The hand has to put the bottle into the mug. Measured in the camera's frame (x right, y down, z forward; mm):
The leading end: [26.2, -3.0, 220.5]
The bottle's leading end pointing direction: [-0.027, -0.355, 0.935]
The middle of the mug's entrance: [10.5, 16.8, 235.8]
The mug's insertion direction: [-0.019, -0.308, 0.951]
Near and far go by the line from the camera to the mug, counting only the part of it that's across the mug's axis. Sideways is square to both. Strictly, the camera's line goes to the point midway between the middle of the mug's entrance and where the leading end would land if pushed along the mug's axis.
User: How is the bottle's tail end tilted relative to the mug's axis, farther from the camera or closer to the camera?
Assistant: farther
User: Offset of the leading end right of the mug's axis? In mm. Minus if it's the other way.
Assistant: 21.5
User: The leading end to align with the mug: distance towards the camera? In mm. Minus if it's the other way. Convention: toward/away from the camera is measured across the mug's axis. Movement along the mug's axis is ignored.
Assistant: -18.2
